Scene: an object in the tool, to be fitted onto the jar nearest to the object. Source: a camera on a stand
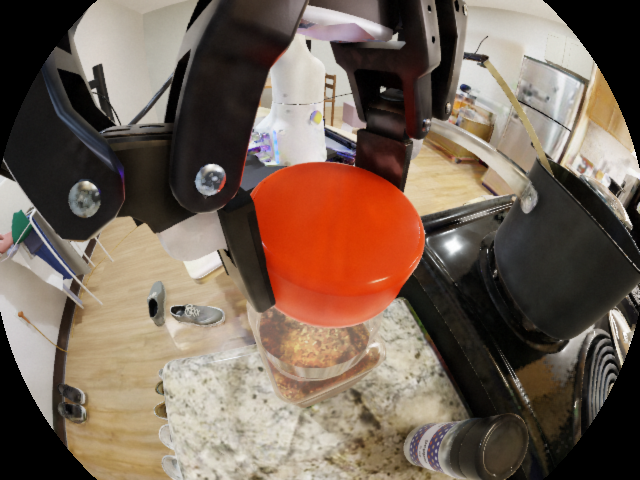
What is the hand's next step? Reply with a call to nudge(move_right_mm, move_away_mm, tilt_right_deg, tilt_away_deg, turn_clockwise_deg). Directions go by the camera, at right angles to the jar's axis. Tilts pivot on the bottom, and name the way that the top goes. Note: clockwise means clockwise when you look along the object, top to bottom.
nudge(-3.8, -13.5, -5, 3, 0)
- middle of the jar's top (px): x=315, y=299
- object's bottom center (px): x=328, y=252
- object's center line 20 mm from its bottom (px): x=338, y=211
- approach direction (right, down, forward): [-0.03, 0.70, 0.72]
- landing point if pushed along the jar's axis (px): x=327, y=270
